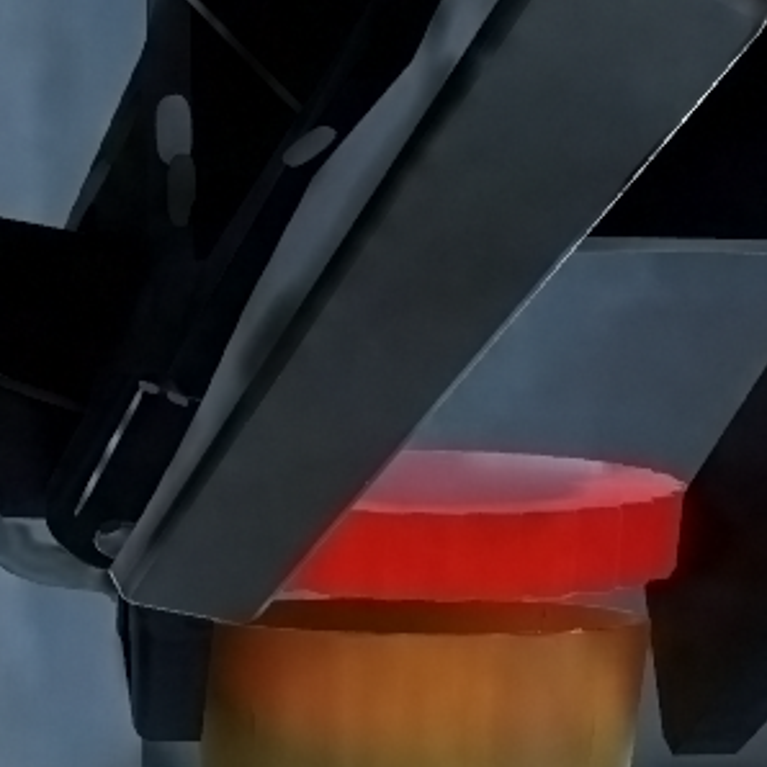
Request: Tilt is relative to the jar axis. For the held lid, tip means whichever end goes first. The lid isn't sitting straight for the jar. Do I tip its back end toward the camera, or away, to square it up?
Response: Away
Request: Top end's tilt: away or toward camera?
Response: toward
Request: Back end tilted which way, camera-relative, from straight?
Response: Toward the camera.
